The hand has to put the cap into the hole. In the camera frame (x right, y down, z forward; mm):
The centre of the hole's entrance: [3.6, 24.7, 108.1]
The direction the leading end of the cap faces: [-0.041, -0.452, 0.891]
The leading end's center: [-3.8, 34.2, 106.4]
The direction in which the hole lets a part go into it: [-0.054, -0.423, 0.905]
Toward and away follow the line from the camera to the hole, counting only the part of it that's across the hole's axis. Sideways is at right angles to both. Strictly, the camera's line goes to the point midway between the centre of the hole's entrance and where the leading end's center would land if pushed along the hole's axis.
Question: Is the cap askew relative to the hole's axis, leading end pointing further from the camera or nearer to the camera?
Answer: nearer

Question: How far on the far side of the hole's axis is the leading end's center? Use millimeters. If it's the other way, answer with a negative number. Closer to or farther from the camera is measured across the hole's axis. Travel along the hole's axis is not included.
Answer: 7.4

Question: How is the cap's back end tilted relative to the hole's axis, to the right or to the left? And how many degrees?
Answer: 1° left

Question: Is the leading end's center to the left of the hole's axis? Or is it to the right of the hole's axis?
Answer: left
